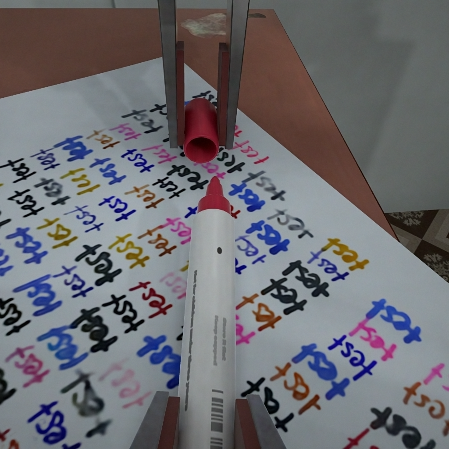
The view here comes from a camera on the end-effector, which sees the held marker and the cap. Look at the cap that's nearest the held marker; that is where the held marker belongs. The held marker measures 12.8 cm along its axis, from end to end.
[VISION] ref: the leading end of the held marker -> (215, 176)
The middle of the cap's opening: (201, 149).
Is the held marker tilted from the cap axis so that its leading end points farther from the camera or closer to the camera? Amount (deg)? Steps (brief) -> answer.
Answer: Leading end at (215, 176)
50 mm back along its center line: (211, 271)
If it were straight, that would be at (221, 271)
The difference has a component of 0.3 px farther from the camera
At about 1.71 px/mm, that's 0.3 / 1.71 = 0.2 mm
Its rear end leans asin(0.2 / 50) = 0° that way
Final answer: 0 degrees

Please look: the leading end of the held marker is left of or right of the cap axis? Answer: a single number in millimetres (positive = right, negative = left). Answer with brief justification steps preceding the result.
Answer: Leading end at (215, 176), cap at (201, 149)
Gap along the axis ≈ 19.2 mm
Pushed straight in, it lands at (213, 149)
Its miss has a component of 12.3 px right
Scale that way ≈ 2.19 px/mm
Offset = 12.3 / 2.19 = 5.6 mm
Final answer: +5.6

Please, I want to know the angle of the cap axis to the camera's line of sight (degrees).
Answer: 38

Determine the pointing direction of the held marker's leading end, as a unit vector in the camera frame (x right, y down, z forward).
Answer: [0.01, -0.74, 0.67]

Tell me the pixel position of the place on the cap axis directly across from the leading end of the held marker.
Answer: (202, 177)
